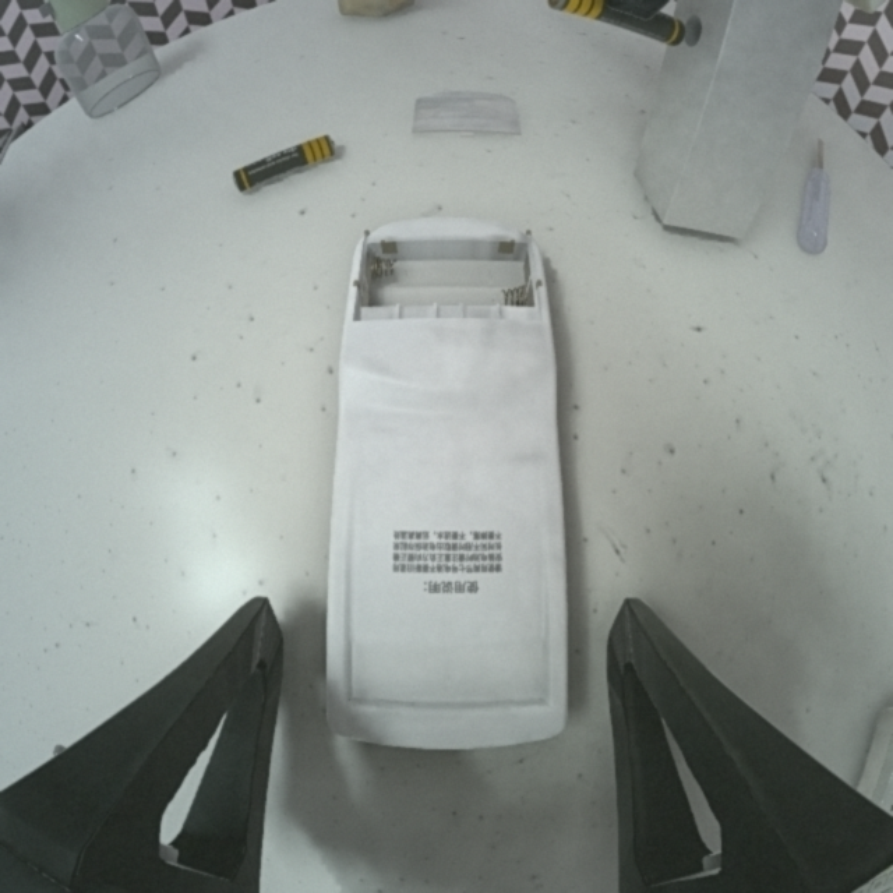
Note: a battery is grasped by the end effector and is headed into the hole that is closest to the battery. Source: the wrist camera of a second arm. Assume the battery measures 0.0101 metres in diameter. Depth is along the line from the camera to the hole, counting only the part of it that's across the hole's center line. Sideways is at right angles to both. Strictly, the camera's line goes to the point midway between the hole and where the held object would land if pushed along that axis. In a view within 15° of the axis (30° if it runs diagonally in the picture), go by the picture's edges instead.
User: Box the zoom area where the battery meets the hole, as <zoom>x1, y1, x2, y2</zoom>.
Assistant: <zoom>520, 0, 750, 230</zoom>
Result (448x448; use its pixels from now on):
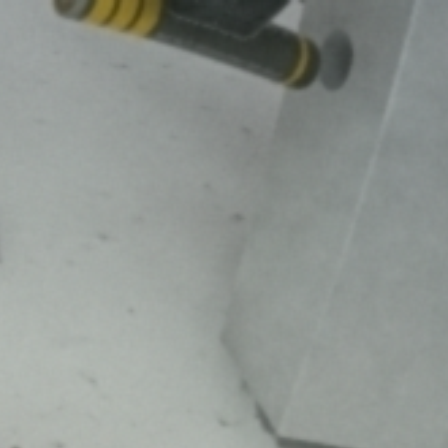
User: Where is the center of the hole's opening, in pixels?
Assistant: (335, 60)
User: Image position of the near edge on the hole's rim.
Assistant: (351, 65)
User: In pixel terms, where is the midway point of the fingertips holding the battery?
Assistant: (181, 12)
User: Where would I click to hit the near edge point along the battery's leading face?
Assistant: (324, 72)
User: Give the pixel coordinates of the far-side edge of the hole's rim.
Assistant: (319, 55)
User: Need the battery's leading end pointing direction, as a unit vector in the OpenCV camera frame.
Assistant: [0.96, -0.15, 0.22]
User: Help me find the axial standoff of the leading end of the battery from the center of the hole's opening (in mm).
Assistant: 9
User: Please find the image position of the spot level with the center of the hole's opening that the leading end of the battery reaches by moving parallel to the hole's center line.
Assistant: (351, 79)
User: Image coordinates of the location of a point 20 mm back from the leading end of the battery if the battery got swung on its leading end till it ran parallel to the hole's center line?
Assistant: (187, 36)
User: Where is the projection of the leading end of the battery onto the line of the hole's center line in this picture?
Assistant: (289, 46)
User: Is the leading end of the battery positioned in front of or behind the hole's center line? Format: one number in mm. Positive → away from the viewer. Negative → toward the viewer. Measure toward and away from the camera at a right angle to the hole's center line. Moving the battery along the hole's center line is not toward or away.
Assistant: -7
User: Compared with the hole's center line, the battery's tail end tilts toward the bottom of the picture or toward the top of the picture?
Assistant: up
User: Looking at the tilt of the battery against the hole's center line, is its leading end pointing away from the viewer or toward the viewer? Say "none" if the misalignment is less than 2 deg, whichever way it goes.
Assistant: away
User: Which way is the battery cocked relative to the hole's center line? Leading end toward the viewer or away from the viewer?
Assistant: away
